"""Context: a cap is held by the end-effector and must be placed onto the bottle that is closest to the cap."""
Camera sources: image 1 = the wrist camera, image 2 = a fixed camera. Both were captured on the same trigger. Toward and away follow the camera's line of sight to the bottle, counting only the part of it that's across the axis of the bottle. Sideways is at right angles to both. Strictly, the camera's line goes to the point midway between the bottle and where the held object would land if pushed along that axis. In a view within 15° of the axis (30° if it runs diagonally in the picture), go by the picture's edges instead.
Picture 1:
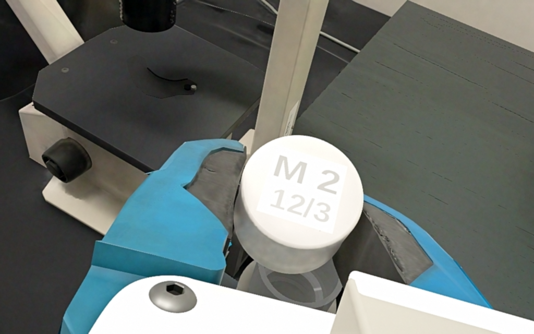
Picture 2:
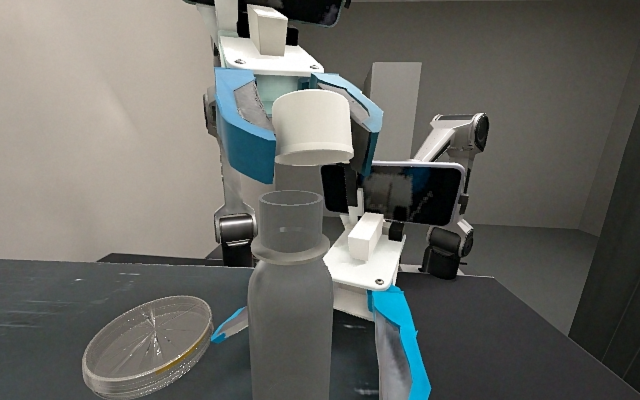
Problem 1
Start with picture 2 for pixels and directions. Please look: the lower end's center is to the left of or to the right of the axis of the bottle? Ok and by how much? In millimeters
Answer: right, 12 mm
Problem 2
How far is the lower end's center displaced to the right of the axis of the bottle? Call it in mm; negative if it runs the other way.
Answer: +12
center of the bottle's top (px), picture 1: x=301, y=266
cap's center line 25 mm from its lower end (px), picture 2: x=310, y=111
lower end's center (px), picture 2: x=313, y=158
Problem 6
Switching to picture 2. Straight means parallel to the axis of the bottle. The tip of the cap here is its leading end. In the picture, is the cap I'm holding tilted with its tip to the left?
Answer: No
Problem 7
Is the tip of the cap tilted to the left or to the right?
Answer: The tip is tilted to the right.
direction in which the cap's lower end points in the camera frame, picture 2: [0.05, 1.00, -0.01]
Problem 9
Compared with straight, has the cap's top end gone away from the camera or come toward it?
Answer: Away
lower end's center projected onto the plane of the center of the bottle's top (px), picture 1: x=278, y=247
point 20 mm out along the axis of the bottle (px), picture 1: x=315, y=238
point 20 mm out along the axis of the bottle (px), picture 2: x=291, y=159
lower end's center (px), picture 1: x=289, y=217
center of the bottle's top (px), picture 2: x=291, y=196
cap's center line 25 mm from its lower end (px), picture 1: x=302, y=190
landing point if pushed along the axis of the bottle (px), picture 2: x=312, y=198
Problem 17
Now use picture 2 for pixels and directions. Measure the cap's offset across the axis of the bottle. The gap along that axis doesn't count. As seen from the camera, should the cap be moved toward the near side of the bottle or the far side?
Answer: far
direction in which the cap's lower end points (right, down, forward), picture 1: [-0.12, 0.45, 0.89]
